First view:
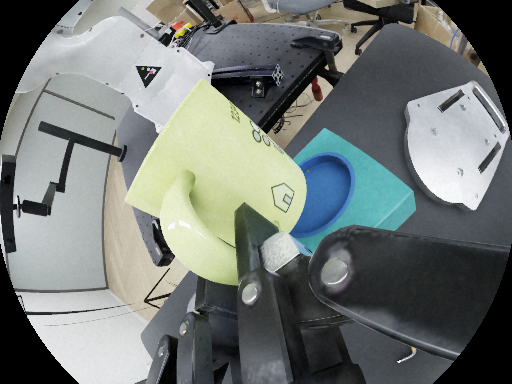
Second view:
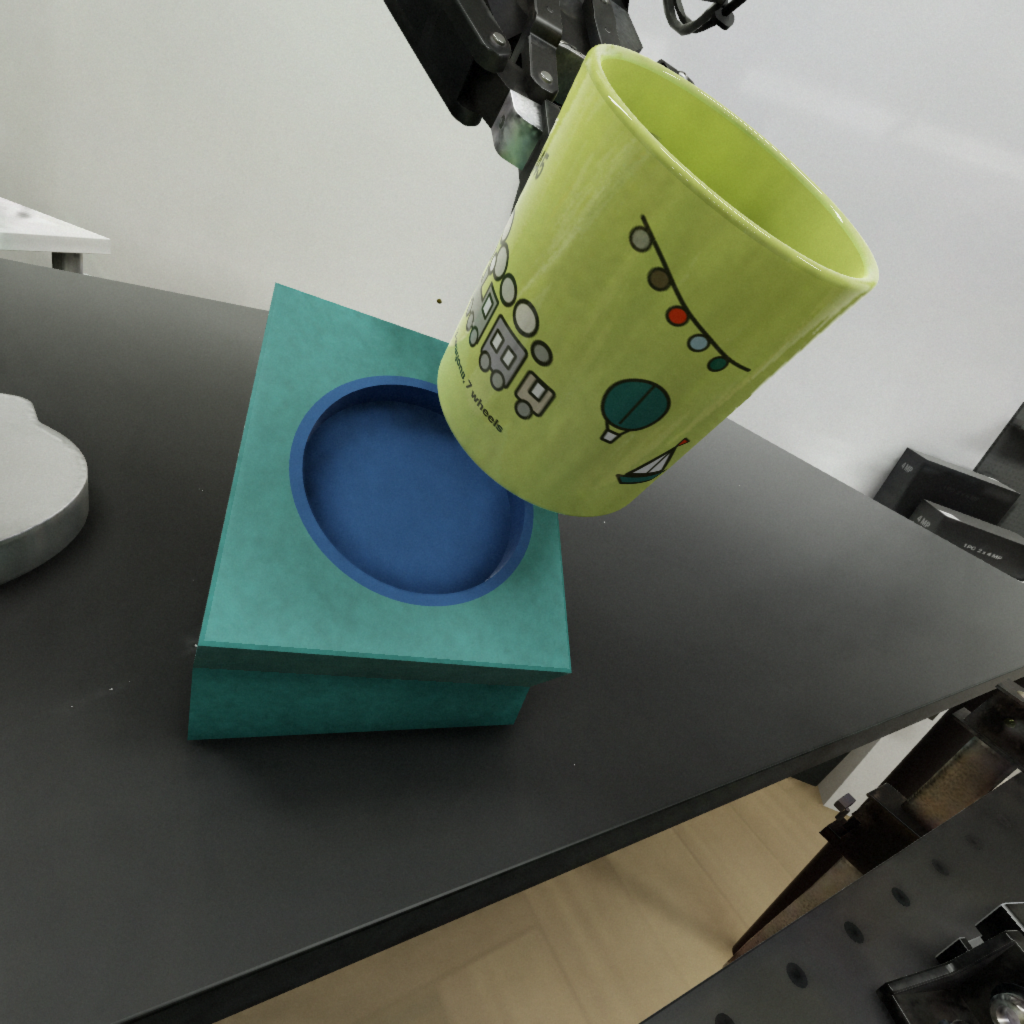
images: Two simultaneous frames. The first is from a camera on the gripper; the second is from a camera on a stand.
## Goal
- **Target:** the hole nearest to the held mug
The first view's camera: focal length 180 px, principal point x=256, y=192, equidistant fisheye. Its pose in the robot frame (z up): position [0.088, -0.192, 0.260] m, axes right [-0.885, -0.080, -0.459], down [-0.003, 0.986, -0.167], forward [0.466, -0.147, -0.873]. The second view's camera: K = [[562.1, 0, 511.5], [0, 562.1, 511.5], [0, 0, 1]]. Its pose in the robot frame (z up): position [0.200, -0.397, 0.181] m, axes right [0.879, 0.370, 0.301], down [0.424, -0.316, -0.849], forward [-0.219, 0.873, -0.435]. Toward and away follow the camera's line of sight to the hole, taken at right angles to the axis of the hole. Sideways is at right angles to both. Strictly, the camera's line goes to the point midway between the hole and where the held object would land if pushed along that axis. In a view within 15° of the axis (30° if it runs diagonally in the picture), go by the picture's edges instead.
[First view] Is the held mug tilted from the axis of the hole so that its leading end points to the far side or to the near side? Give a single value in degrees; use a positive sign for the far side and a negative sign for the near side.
7.4

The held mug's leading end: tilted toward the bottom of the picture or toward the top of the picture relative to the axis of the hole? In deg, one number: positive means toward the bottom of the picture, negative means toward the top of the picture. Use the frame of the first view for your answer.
-0.2

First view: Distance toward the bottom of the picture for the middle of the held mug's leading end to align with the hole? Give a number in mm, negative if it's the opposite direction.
-34.3

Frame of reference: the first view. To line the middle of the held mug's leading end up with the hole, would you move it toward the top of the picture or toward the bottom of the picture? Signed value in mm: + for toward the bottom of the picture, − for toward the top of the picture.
-34.3

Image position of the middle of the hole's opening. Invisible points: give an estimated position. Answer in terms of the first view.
x=309, y=190

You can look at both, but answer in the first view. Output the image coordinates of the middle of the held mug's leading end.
x=263, y=203

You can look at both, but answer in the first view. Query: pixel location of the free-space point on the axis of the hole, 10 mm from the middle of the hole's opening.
x=303, y=185

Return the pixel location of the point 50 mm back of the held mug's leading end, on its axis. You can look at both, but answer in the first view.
x=215, y=173

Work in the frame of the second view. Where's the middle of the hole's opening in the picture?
x=424, y=482

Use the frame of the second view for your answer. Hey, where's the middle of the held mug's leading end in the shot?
x=545, y=419

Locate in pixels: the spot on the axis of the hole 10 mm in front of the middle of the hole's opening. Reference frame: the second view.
x=434, y=469

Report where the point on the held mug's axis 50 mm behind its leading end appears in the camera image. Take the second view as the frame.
x=628, y=310

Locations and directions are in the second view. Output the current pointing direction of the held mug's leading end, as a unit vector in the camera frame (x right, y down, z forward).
[-0.45, 0.53, 0.72]

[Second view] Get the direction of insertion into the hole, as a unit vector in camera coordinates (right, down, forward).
[-0.48, 0.41, 0.77]

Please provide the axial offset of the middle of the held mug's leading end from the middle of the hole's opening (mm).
36.9 mm

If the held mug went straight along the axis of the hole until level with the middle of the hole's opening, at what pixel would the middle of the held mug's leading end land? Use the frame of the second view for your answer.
x=497, y=468

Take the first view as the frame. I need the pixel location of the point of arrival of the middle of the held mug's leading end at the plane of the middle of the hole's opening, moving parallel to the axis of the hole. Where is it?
x=290, y=221

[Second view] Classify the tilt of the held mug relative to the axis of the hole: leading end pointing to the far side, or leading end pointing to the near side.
Near side
